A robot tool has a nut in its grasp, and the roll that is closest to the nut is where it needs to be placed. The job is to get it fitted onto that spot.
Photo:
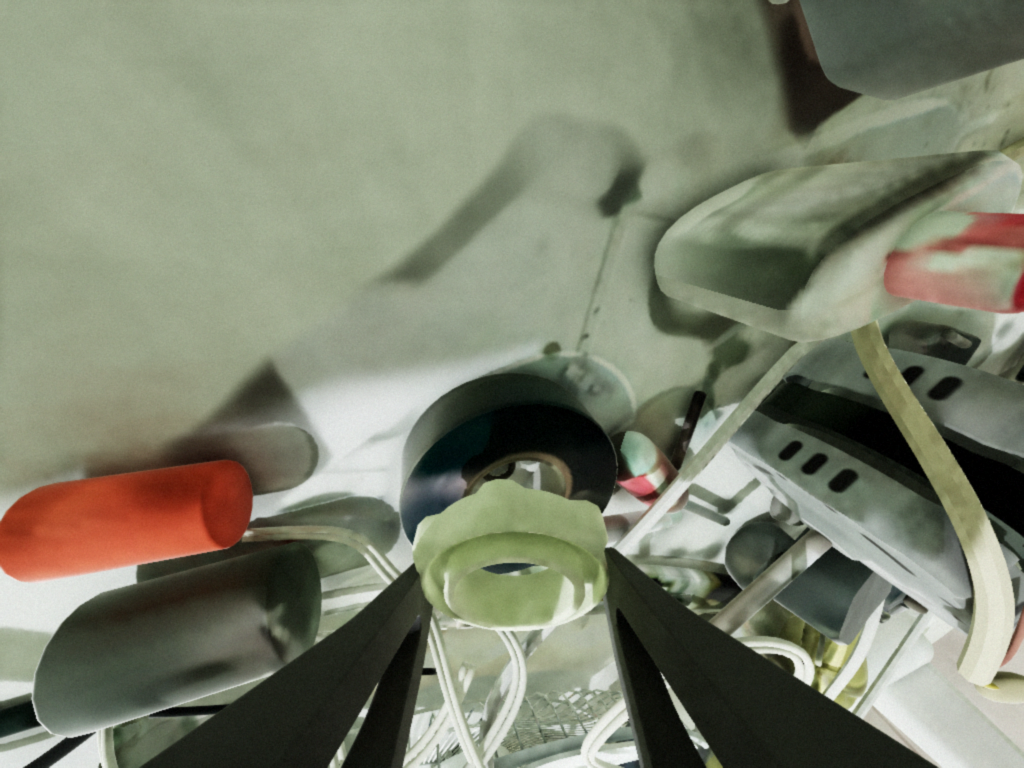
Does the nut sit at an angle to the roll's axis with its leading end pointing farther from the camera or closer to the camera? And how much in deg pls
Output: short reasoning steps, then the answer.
Leading end at x=514, y=545
10 mm back along its center line: x=514, y=580
If it were straight, that would be at x=523, y=577
The difference has a component of 0.7 px farther from the camera
At about 2.31 px/mm, that's 0.7 / 2.31 = 0.3 mm
Its rear end leans asin(0.3 / 10) = 2° that way, so its leading end points closer to the camera
So: closer, 2 degrees
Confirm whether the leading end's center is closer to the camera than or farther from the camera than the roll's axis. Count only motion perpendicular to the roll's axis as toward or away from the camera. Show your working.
Leading end at x=514, y=545, roll at x=516, y=500
Gap along the axis ≈ 20.3 mm
Pushed straight on, it lands at x=498, y=494
Its miss has a component of 11.8 px closer to the camera
Scale that way ≈ 2.11 px/mm
Offset = 11.8 / 2.11 = 5.6 mm
So: closer
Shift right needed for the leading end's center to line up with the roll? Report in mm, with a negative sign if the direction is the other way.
+4.9
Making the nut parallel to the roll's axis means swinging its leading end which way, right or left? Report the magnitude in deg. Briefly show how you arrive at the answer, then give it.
Leading end at x=514, y=545
10 mm back along its center line: x=514, y=580
If it were straight, that would be at x=523, y=577
The difference has a component of 10.1 px left
At about 3.89 px/mm, that's 10.1 / 3.89 = 2.6 mm
Its rear end leans asin(2.6 / 10) = 15° that way, so its leading end points right
So: left, 15 degrees
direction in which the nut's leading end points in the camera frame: [0.00, -0.53, 0.85]
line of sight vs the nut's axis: 57 degrees
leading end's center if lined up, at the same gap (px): x=534, y=550
